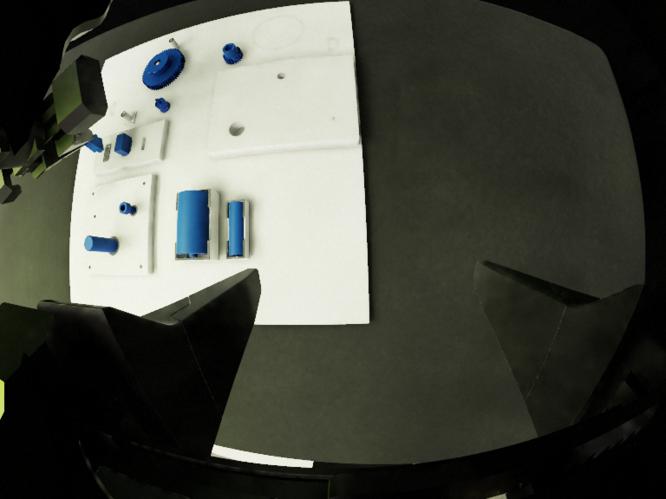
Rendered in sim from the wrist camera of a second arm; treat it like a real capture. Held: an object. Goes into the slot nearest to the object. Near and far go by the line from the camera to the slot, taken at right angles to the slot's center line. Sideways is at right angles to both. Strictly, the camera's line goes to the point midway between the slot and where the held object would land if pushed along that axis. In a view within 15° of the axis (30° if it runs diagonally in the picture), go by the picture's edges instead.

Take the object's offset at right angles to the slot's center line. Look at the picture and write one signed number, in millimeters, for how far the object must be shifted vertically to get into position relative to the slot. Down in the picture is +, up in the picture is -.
+4.7 mm

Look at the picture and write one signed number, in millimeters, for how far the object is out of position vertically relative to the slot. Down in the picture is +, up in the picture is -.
-4.7 mm

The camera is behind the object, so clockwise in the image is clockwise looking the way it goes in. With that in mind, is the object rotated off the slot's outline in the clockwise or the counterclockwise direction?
It's rotated off in the counterclockwise direction.
